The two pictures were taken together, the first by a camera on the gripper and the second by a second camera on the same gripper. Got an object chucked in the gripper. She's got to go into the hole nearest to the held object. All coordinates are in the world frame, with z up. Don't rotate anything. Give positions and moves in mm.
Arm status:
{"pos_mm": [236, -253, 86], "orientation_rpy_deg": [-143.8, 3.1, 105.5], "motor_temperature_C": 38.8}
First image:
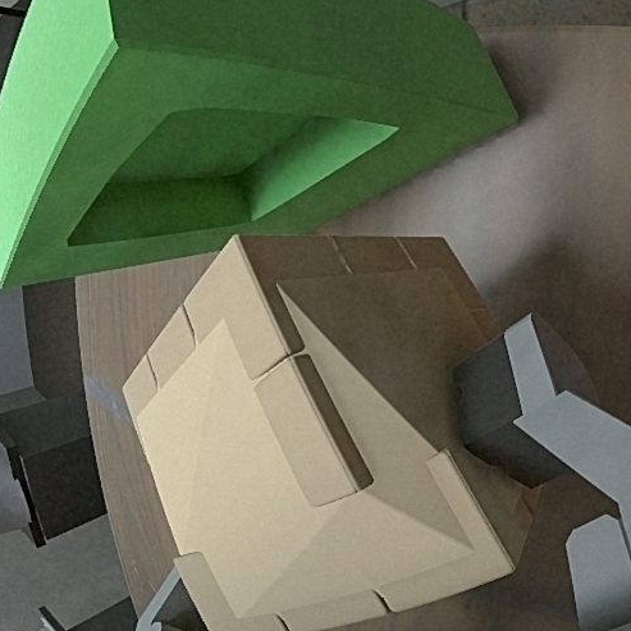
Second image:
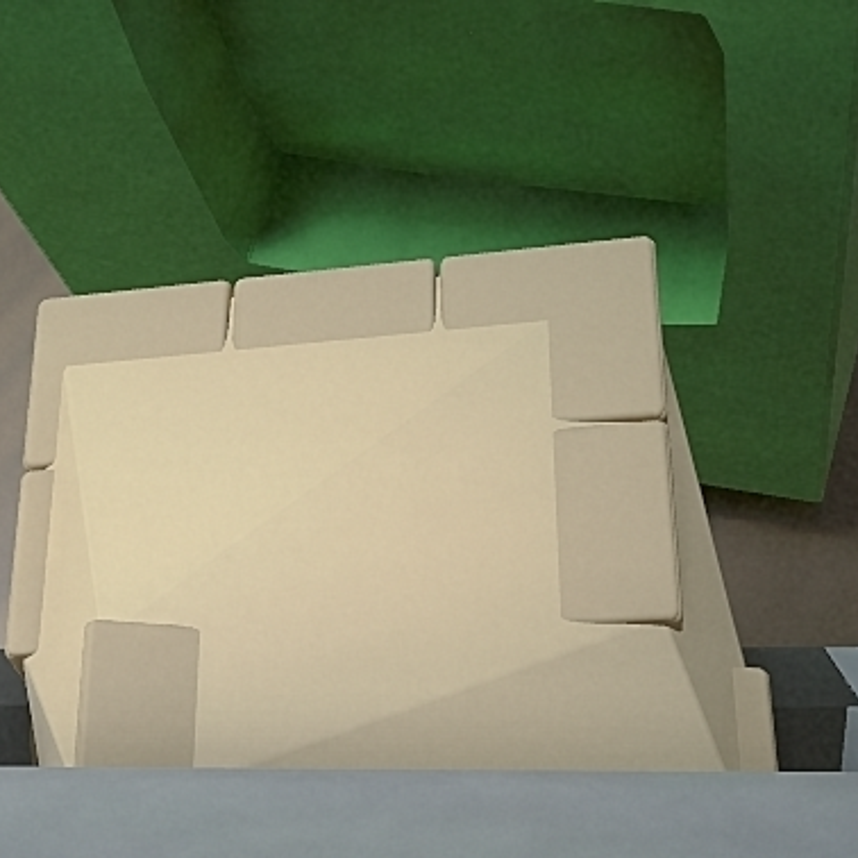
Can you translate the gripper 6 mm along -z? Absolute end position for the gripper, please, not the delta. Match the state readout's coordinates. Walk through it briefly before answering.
Now at [236, -253, 86]
Move by [0, 0, -6]
x: 236 + 0 = 236
y: -253 + 0 = -253
z: 86 - 6 = 80
Answer: [236, -253, 80]

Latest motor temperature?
38.8 C
